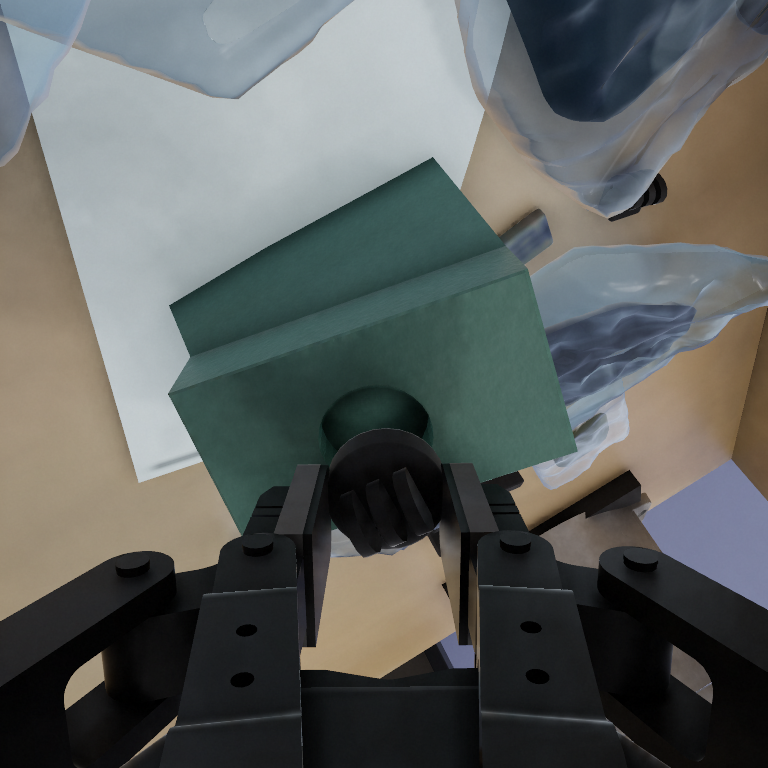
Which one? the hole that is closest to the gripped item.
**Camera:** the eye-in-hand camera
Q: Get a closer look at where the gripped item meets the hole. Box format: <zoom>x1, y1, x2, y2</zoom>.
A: <zoom>310, 380, 540, 610</zoom>
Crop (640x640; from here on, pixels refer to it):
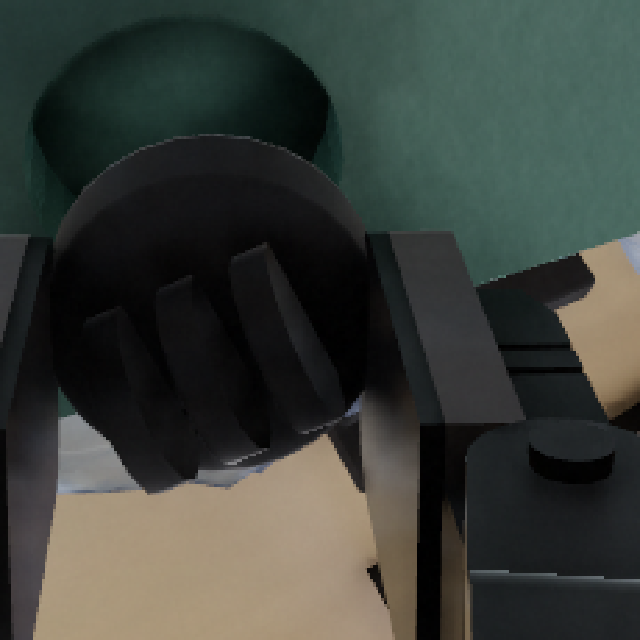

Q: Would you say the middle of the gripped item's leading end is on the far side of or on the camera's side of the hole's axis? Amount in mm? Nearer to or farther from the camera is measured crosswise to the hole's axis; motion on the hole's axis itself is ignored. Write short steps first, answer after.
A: Leading end at (211, 277), hole at (184, 162)
Gap along the axis ≈ 10.6 mm
Pushed straight in, it lands at (206, 215)
Its miss has a component of 53.9 px away from the camera
Scale that way ≈ 10.19 px/mm
Offset = 53.9 / 10.19 = 5.3 mm
Answer: Far side, 5.3 mm

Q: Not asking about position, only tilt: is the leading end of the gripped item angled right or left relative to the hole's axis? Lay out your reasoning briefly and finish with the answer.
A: Leading end at (211, 277)
20 mm back along its center line: (214, 415)
If it were straight, that would be at (223, 416)
The difference has a component of 8.2 px left
At about 13.66 px/mm, that's 8.2 / 13.66 = 0.6 mm
Its tail end leans asin(0.6 / 20) = 2° that way, so its leading end points right
Answer: Right

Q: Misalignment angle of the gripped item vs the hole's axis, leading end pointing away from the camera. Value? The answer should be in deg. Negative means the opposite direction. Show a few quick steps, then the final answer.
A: Leading end at (211, 277)
20 mm back along its center line: (214, 415)
If it were straight, that would be at (223, 416)
The difference has a component of 1.2 px towards the camera
At about 11.5 px/mm, that's 1.2 / 11.5 = 0.1 mm
Its tail end leans asin(0.1 / 20) = 0° that way
Answer: 0
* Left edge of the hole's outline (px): (23, 174)
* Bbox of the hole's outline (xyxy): [23, 15, 342, 300]
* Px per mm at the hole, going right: 11.6
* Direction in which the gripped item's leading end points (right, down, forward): [-0.01, -0.38, 0.92]
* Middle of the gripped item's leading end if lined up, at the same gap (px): (187, 222)
